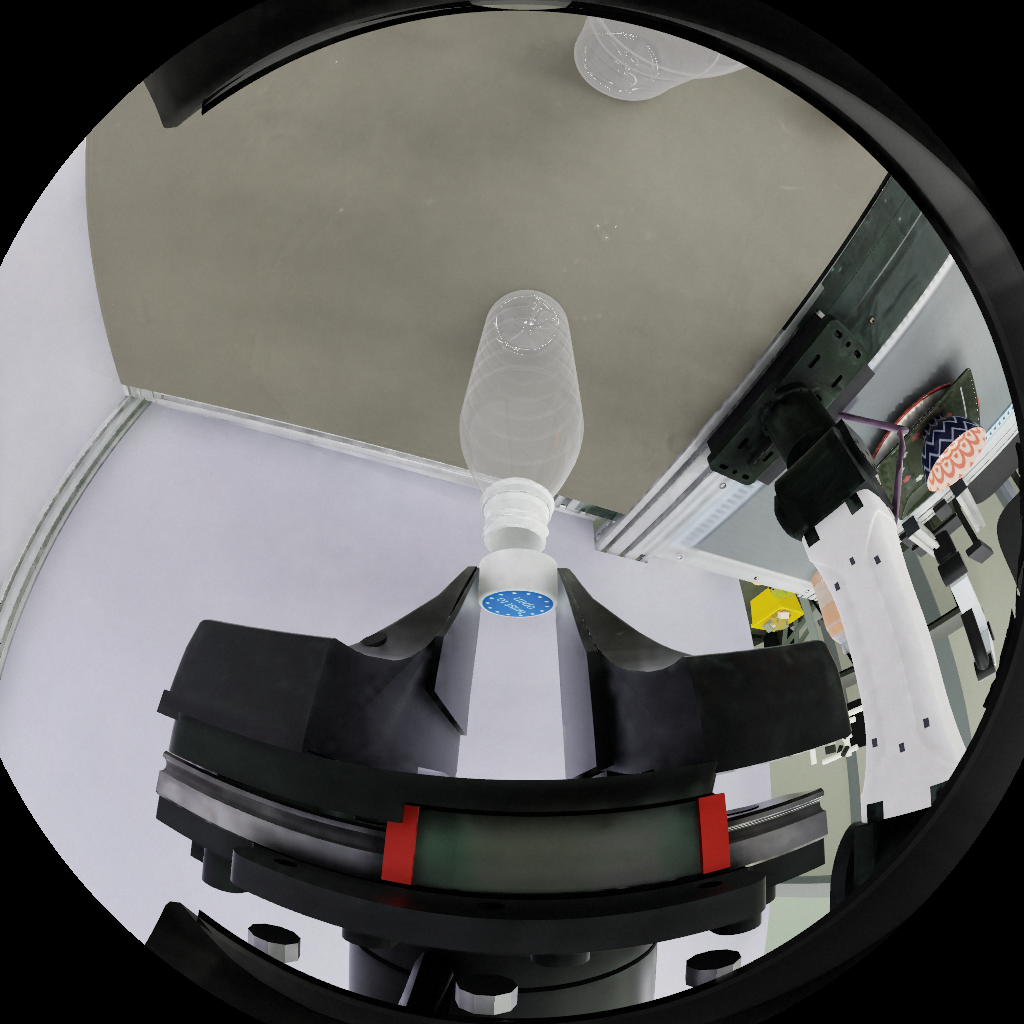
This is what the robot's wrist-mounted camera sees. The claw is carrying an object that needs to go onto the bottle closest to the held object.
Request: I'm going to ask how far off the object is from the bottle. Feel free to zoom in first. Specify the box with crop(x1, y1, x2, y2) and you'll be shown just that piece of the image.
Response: crop(470, 510, 610, 650)
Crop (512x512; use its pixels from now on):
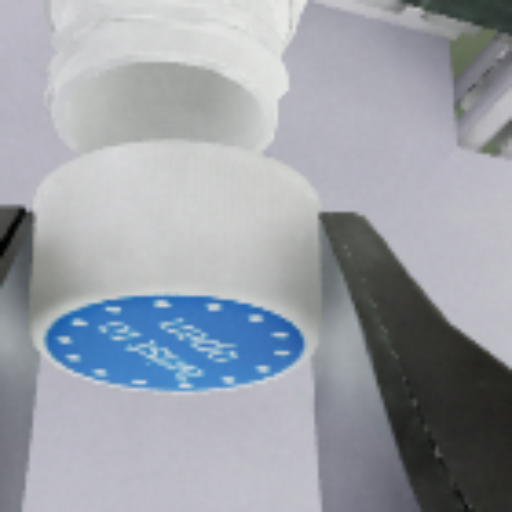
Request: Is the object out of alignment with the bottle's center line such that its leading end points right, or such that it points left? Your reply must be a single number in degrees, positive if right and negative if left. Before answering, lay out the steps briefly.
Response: Leading end at (177,211)
10 mm back along its center line: (175,297)
If it were straight, that would be at (172,295)
The difference has a component of 3.1 px right
At about 9.78 px/mm, that's 3.1 / 9.78 = 0.3 mm
Its back end leans asin(0.3 / 10) = 2° that way, so its leading end points left
So: -2
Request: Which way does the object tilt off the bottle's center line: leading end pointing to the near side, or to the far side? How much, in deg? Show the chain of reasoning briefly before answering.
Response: If it were straight, the object would be seen about 60° from end-on
It's seen about 63° from end-on
Its back end leans 63 - 60 = 3° to the far side, so its leading end points to the near side
So: Near side, 3°
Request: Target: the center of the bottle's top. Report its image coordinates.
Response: (164,123)
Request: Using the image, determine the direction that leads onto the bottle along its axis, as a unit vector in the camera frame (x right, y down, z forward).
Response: [0.06, -0.78, 0.62]
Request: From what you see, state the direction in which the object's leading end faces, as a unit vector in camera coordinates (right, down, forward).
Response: [0.03, -0.81, 0.58]
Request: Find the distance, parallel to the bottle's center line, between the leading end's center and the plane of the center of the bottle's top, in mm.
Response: 11.1 mm
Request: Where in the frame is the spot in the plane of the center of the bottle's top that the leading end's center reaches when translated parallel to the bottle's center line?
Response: (181,124)
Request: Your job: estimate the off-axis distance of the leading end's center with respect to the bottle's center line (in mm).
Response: 2.0 mm
